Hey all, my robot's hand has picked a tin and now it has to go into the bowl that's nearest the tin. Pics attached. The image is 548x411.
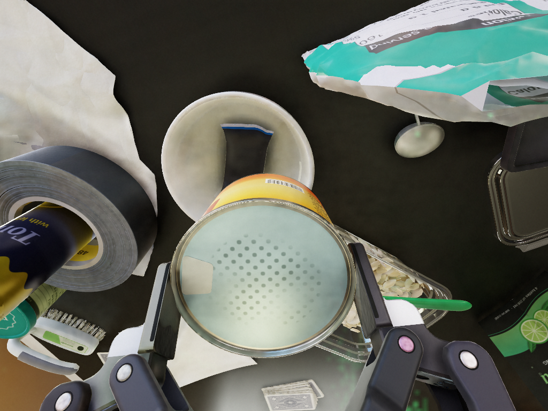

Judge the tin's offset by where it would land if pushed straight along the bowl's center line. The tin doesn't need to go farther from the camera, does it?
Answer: No, it doesn't.

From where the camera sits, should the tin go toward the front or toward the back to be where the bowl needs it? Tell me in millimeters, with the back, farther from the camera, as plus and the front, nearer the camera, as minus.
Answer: -21.3 mm

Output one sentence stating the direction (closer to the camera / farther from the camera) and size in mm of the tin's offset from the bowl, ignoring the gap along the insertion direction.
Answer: The tin is 21.3 mm farther from the camera.

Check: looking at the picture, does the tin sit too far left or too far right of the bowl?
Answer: Too far right

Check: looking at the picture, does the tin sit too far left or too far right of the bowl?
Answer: Too far right

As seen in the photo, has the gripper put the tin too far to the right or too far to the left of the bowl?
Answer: It has put it too far to the right.

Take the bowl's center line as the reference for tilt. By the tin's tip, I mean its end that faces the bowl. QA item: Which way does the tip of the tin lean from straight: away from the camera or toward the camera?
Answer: The tip leans 10° away from the camera.

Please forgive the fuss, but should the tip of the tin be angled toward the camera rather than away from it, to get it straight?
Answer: Yes

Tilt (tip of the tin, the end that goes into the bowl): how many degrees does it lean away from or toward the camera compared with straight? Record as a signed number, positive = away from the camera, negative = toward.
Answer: 10°
